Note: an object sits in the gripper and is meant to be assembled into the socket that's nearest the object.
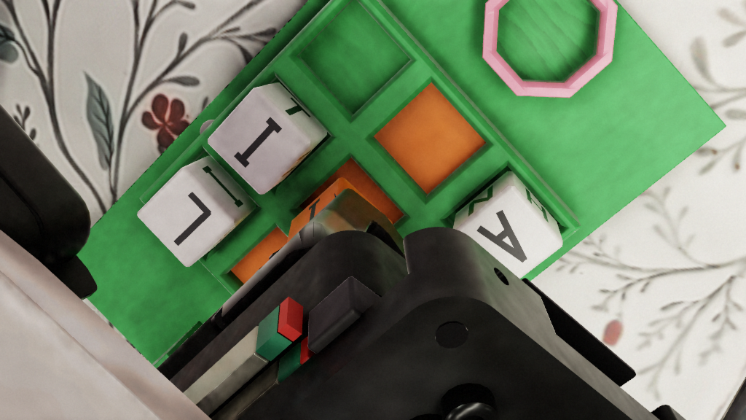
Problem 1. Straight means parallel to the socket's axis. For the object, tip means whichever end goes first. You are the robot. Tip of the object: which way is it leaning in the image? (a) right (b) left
b
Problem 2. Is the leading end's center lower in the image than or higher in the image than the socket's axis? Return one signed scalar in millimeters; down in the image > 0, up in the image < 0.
1.2
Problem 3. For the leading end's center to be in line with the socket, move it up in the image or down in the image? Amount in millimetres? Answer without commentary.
up, 1.2 mm
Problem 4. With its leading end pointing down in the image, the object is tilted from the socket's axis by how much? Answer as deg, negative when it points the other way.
-13
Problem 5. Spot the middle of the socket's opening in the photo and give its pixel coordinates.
(348, 213)
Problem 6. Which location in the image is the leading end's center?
(342, 221)
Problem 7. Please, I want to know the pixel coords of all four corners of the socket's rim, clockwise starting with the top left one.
(289, 209), (349, 153), (408, 217), (347, 271)
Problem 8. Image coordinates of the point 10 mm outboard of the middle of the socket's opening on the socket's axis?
(341, 223)
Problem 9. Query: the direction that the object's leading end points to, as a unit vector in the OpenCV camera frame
[0.01, -0.46, 0.89]
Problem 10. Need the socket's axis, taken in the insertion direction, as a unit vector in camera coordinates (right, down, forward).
[0.16, -0.24, 0.96]
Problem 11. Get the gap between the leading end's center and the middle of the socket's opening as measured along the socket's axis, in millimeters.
4.3 mm
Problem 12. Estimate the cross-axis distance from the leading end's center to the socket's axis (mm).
1.6 mm
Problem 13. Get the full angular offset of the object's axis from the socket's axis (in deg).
16°
